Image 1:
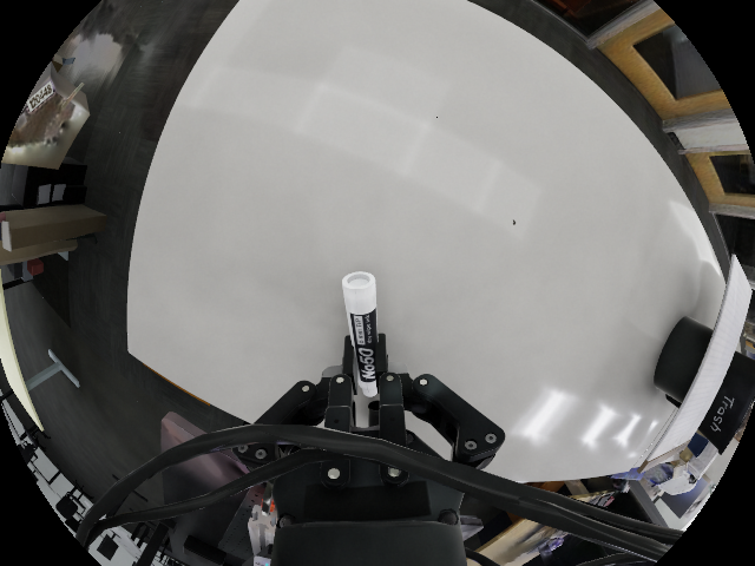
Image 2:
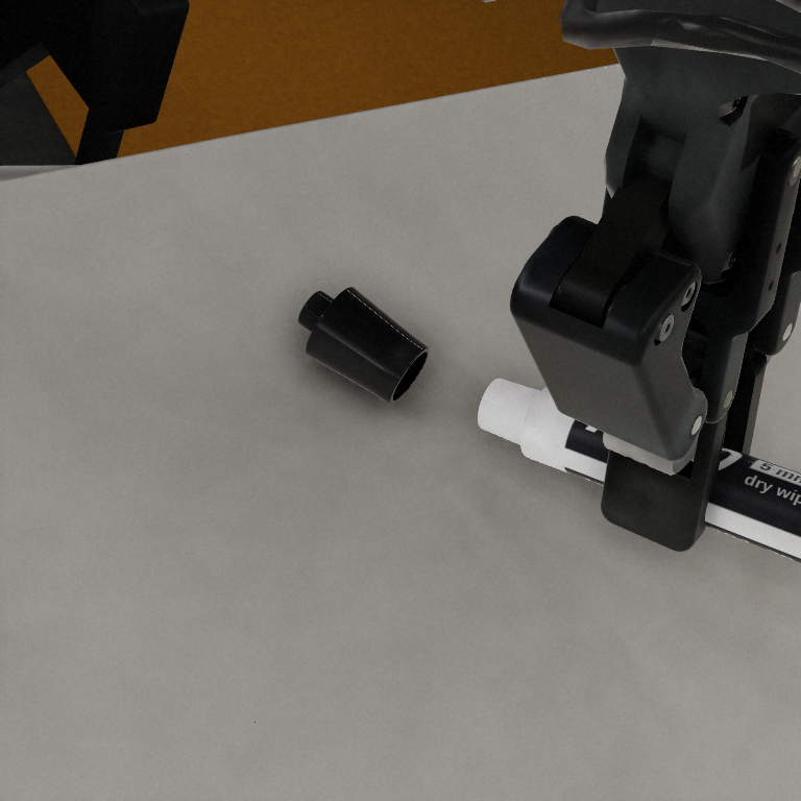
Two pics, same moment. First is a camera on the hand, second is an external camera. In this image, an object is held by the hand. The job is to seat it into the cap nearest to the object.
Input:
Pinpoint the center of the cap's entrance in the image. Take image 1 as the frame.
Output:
(377, 405)
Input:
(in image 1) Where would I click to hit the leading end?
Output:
(370, 390)
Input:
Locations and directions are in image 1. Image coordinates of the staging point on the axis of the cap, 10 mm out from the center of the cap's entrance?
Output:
(376, 396)
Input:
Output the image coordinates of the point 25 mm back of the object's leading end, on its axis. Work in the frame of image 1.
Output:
(368, 372)
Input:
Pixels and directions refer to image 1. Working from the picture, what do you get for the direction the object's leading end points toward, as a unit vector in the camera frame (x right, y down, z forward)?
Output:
[0.05, 0.84, 0.54]
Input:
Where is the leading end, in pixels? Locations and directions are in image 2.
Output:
(491, 403)
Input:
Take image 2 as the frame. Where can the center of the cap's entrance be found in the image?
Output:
(410, 376)
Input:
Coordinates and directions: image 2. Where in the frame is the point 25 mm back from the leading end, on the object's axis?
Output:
(589, 439)
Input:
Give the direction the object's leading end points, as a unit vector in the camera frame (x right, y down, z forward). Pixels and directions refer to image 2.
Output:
[-0.85, -0.32, 0.42]
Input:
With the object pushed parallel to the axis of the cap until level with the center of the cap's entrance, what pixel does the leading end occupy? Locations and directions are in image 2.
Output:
(423, 357)
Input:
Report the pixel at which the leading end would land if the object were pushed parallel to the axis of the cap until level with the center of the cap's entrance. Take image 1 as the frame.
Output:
(372, 408)
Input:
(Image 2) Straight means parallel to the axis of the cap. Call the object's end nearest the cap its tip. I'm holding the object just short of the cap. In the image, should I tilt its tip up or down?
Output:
Up
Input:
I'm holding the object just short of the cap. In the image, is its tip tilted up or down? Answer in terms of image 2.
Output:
Down
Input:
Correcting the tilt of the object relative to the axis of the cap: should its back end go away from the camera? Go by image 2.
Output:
Yes
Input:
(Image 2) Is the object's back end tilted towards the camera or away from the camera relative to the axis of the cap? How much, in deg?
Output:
15° towards
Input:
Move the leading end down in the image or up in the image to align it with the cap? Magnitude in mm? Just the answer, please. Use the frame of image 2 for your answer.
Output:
5.3 mm down
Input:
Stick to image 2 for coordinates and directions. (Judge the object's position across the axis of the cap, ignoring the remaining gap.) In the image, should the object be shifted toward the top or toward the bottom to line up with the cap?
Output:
Toward the bottom
